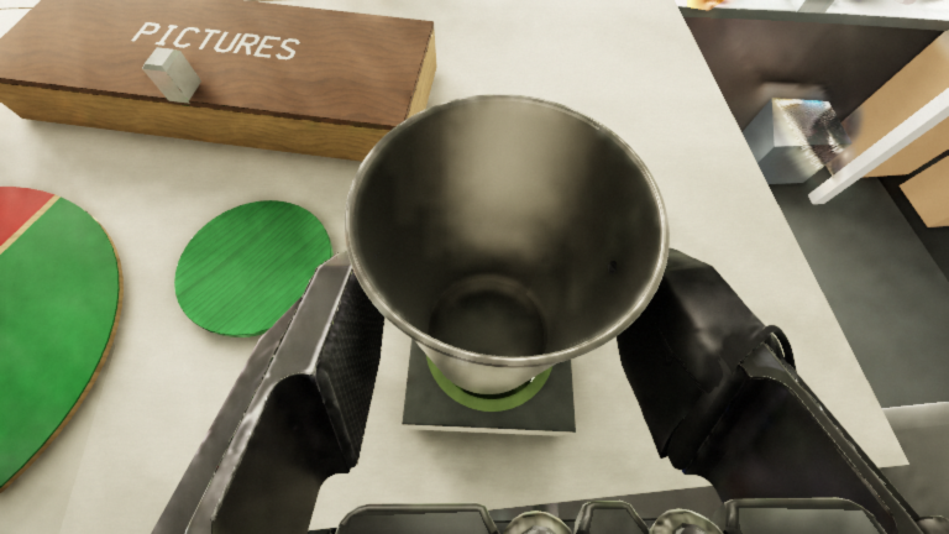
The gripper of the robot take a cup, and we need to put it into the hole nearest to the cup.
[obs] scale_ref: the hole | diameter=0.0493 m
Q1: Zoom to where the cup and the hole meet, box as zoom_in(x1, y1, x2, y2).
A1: zoom_in(280, 174, 640, 534)
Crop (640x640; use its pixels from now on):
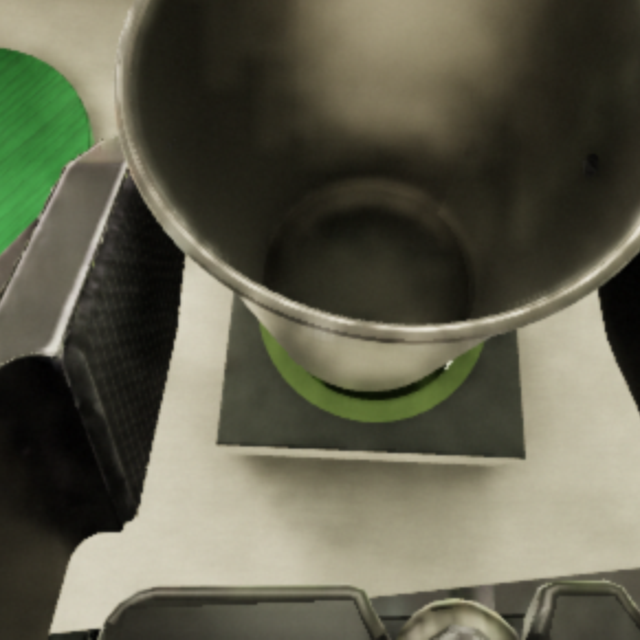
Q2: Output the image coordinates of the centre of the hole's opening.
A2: (373, 300)
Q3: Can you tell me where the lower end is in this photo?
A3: (368, 283)
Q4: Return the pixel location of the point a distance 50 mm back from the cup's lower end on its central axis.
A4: (383, 183)
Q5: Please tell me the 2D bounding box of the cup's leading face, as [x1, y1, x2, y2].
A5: [263, 188, 473, 392]
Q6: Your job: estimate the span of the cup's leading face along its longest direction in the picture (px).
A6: 210 px
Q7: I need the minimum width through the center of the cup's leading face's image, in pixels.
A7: 202 px
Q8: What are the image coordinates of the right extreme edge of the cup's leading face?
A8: (472, 283)
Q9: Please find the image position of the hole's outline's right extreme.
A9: (468, 300)
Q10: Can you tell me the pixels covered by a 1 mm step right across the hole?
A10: 3.9
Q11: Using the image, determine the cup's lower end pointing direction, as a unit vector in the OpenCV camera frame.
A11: [-0.02, 0.45, 0.89]
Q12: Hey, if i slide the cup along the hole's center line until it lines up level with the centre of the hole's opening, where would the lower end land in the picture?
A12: (361, 319)
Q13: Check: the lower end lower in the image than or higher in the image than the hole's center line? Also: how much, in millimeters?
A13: Lower, 5.0 mm
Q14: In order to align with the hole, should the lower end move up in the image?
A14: Yes
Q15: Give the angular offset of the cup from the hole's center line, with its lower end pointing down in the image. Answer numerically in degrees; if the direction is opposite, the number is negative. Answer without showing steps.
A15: 1
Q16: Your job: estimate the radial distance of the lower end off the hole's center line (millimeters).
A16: 5.9 mm
